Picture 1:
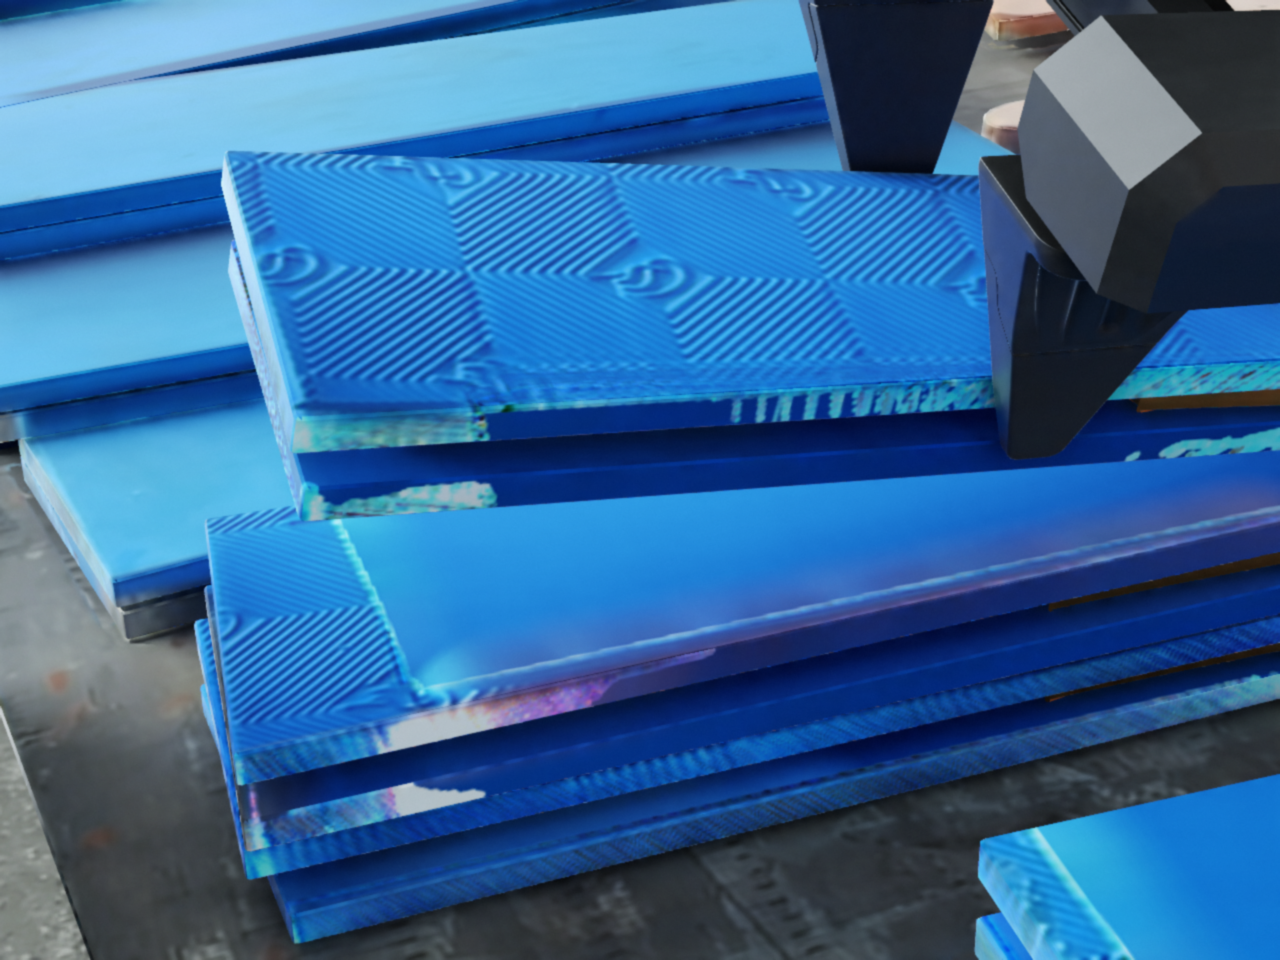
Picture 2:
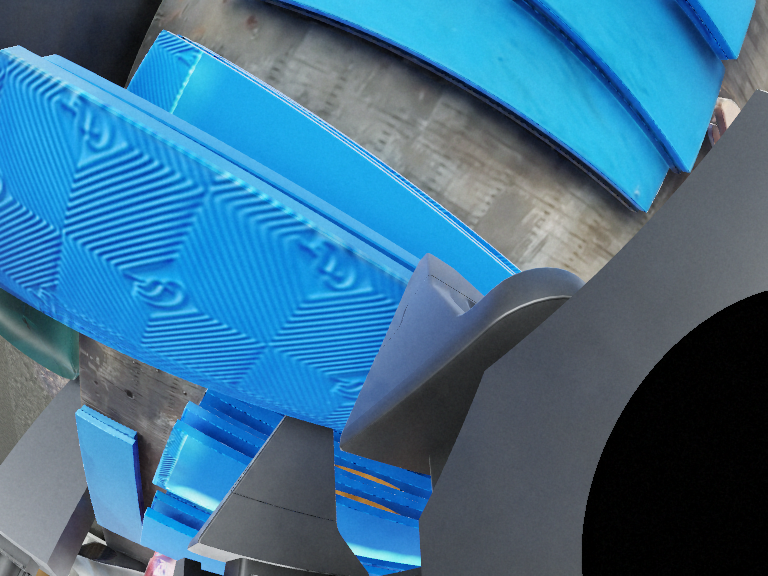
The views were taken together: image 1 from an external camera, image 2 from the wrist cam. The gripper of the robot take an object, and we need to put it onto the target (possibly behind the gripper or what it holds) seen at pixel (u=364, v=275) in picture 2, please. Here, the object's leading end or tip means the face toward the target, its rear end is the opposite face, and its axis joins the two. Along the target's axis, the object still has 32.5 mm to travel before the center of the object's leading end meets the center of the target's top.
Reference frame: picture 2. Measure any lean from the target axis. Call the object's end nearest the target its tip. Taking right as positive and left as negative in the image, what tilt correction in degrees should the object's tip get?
2.9°

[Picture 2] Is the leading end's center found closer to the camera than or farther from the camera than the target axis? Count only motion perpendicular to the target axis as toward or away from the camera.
Farther

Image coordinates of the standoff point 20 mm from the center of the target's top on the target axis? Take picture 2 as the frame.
(363, 295)

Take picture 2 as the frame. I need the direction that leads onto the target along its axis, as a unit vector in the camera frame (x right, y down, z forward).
[-0.03, -0.42, 0.91]

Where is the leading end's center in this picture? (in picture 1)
(986, 378)

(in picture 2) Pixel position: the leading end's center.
(378, 339)

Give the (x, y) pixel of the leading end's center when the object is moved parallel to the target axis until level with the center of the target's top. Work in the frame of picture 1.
(977, 518)

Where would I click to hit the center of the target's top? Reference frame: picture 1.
(913, 512)

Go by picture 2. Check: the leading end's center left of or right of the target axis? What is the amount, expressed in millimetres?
Right, 5.9 mm

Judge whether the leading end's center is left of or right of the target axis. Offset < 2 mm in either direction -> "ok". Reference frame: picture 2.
Right

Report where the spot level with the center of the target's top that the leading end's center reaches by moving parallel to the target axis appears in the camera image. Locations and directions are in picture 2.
(377, 300)

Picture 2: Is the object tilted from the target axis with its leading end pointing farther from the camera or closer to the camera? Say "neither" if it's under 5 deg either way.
Closer

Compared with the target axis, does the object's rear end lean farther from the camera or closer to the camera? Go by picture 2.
Farther

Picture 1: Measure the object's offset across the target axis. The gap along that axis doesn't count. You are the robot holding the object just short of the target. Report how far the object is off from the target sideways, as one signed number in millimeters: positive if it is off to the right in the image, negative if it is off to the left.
+13.2 mm

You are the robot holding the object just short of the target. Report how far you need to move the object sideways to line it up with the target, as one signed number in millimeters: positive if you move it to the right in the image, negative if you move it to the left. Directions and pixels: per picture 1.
-13.2 mm
